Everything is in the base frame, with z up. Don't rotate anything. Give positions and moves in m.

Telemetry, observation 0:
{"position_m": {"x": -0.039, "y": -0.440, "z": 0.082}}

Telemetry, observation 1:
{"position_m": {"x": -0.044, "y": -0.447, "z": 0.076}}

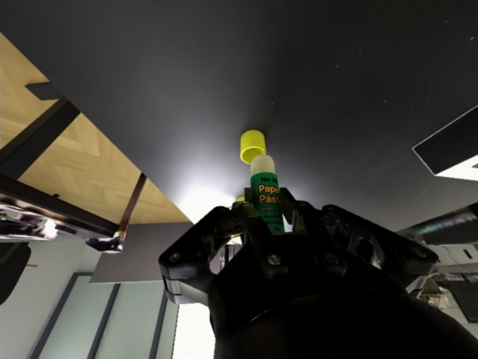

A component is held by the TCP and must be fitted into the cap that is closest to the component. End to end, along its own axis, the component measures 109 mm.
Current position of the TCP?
{"x": -0.044, "y": -0.447, "z": 0.076}
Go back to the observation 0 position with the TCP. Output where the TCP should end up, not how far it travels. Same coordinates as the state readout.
{"x": -0.039, "y": -0.440, "z": 0.082}
